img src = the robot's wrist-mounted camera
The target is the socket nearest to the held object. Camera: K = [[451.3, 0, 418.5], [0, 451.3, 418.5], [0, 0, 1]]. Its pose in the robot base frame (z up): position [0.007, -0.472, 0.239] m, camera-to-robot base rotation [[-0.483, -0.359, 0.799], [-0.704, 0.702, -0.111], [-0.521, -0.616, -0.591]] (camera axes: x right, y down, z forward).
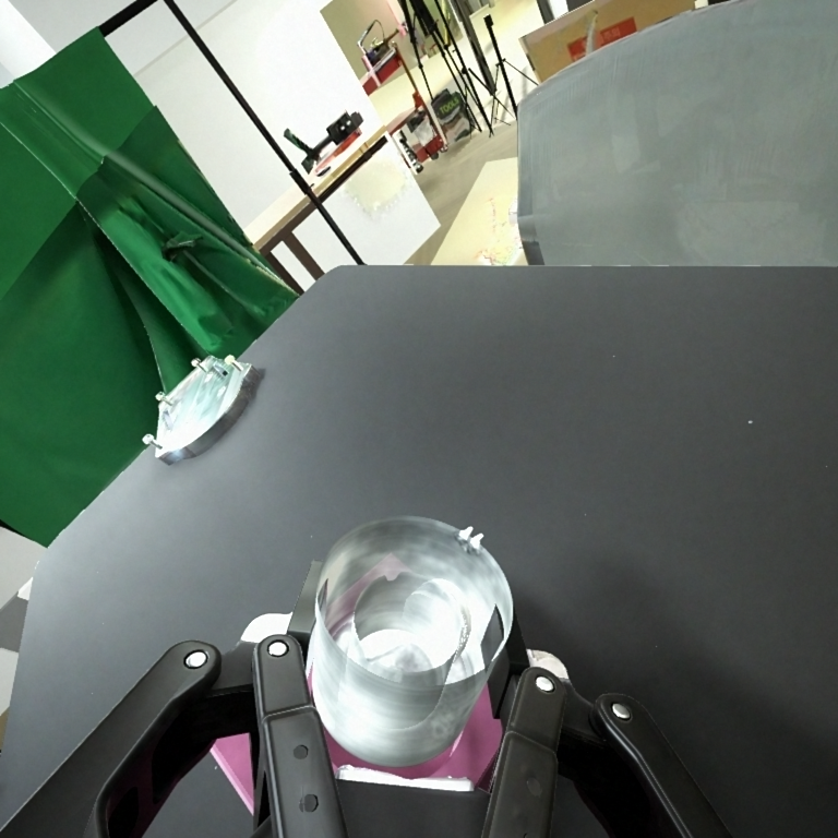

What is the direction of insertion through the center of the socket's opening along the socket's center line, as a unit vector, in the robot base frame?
[0.29, 0.57, -0.77]

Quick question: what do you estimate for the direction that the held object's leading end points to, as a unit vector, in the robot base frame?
[0.19, 0.65, -0.74]

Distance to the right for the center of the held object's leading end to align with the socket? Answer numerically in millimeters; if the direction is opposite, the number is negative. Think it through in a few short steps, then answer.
Leading end at [394, 674], socket at [390, 690]
Gap along the axis ≈ 13.7 mm
Pushed straight in, it lands at [390, 689]
Its miss has a component of 0.3 px to the left
Scale that way ≈ 2.66 px/mm
Offset = 0.3 / 2.66 = 0.1 mm
=> 0.1

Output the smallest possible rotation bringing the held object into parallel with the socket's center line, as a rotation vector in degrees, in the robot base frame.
[-5, -4, -5]

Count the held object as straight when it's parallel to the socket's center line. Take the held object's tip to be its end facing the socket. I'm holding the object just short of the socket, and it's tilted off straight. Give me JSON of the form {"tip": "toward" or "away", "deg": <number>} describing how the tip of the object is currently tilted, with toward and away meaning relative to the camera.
{"tip": "toward", "deg": 8}

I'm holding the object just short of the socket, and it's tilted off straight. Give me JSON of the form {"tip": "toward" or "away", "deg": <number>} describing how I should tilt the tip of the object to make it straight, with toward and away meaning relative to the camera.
{"tip": "away", "deg": 8}

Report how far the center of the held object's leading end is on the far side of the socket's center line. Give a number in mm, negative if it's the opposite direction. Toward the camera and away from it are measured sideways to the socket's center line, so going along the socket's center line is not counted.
0.1

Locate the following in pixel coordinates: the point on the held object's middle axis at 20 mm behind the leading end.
[402, 642]

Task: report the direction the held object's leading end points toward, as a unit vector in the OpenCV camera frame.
[-0.16, 0.84, 0.52]

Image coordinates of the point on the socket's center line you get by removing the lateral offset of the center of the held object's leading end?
[394, 675]
